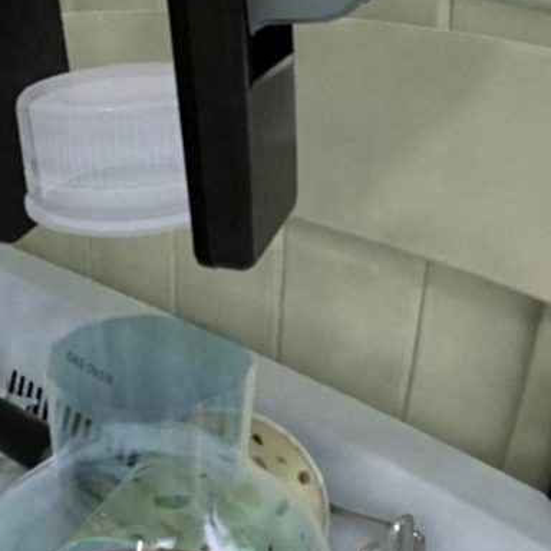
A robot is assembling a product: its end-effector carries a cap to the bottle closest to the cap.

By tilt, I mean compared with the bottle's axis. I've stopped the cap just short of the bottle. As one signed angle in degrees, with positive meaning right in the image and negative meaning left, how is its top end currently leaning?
-3°

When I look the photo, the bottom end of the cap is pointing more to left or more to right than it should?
right

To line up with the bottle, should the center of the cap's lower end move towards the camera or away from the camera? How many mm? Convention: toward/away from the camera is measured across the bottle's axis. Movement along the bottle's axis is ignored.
16.9 mm towards

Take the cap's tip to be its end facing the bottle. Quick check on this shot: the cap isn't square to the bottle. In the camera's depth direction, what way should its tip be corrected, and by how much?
Toward the camera, 6°

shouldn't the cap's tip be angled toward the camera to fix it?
yes
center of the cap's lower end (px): [135, 192]
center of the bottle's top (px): [148, 355]
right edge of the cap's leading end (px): [246, 186]
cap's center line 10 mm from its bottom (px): [128, 118]
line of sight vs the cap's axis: 70°

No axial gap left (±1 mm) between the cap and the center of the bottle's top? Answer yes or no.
no
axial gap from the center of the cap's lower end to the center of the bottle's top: 15.1 mm
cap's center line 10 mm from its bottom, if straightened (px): [133, 116]
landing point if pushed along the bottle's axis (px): [138, 299]
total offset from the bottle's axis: 17.0 mm
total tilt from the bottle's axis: 7°
